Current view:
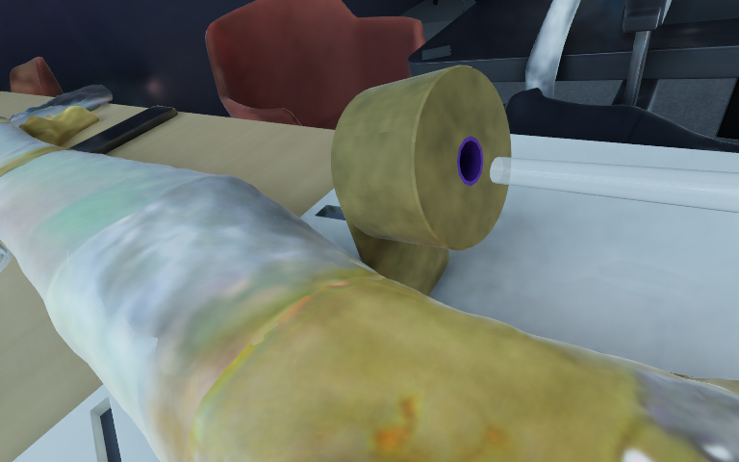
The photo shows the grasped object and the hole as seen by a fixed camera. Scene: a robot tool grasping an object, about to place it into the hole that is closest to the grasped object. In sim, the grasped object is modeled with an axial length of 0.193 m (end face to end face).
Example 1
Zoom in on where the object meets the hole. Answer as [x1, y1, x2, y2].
[430, 60, 700, 330]
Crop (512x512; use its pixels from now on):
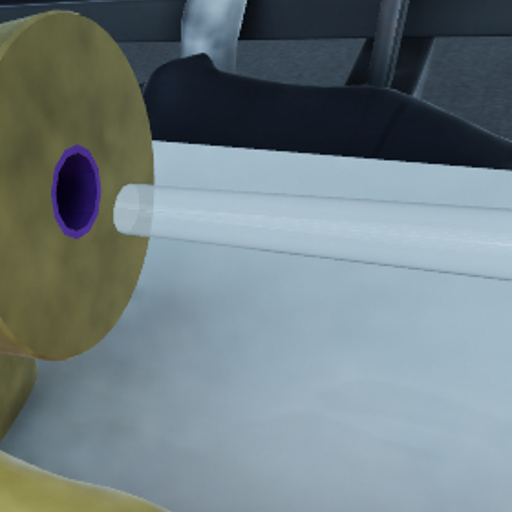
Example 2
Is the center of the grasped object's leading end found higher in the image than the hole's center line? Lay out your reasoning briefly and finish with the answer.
Leading end at (126, 209), hole at (77, 192)
Gap along the axis ≈ 6.1 mm
Pushed straight in, it lands at (81, 210)
Its miss has a component of 17.9 px down in the image
Scale that way ≈ 8.05 px/mm
Offset = 17.9 / 8.05 = 2.2 mm
Answer: No
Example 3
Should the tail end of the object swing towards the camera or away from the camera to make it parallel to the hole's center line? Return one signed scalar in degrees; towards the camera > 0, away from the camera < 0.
-2
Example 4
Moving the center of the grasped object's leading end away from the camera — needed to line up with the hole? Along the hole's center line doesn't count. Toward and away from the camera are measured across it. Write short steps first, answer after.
Leading end at (126, 209), hole at (77, 192)
Gap along the axis ≈ 6.1 mm
Pushed straight in, it lands at (81, 210)
Its miss has a component of 4.4 px away from the camera
Scale that way ≈ 4.24 px/mm
Offset = 4.4 / 4.24 = 1.0 mm
Answer: No
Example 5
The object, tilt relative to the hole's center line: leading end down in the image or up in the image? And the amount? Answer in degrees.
Up, 6°
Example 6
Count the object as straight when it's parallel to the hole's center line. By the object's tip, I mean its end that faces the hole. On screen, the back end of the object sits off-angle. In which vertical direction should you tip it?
Up
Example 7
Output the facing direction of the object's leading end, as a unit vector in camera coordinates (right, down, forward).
[-0.67, -0.21, 0.71]
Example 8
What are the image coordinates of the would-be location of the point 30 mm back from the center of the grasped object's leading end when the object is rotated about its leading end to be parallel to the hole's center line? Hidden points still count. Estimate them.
(442, 201)
